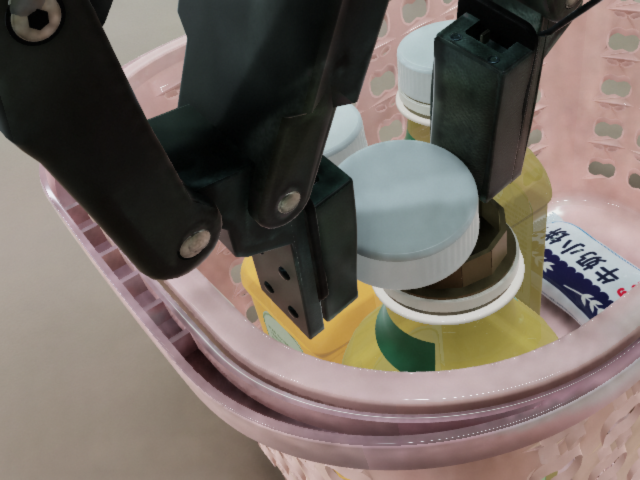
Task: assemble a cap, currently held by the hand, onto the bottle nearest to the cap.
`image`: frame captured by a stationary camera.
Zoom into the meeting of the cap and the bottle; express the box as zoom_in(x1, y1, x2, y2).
zoom_in(190, 70, 540, 420)
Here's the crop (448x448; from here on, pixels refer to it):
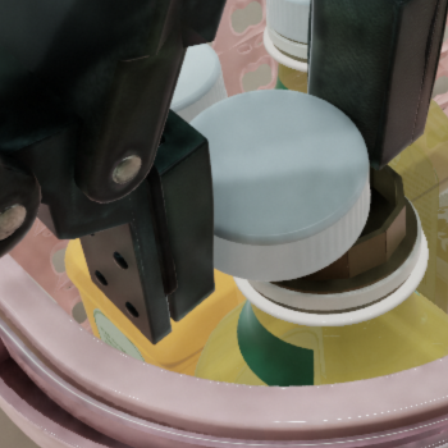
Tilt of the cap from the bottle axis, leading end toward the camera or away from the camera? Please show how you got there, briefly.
If it were straight, the cap would be seen about 49° from end-on
It's seen about 37° from end-on
Its tail end leans 49 - 37 = 12° toward the camera, so its leading end points away from the camera
So: away
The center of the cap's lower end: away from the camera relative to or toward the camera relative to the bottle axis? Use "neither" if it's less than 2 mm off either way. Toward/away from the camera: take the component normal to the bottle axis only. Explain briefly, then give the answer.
Leading end at [270, 199], bottle at [322, 195]
Gap along the axis ≈ 4.2 mm
Pushed straight on, it lands at [272, 215]
Its miss has a component of 15.0 px toward the camera
Scale that way ≈ 3.24 px/mm
Offset = 15.0 / 3.24 = 4.6 mm
So: toward
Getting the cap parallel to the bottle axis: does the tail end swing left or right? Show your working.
Leading end at [270, 199]
10 mm back along its center line: [267, 168]
If it were straight, that would be at [265, 160]
The difference has a component of 1.4 px right
At about 5.24 px/mm, that's 1.4 / 5.24 = 0.3 mm
Its tail end leans asin(0.3 / 10) = 2° that way, so its leading end points left
So: left
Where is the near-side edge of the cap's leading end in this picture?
[275, 282]
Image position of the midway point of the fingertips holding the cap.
[263, 209]
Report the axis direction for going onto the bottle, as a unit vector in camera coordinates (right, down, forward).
[0.16, 0.74, 0.65]
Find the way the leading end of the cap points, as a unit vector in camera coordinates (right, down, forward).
[0.14, 0.59, 0.80]
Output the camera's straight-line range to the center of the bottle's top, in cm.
19.6 cm
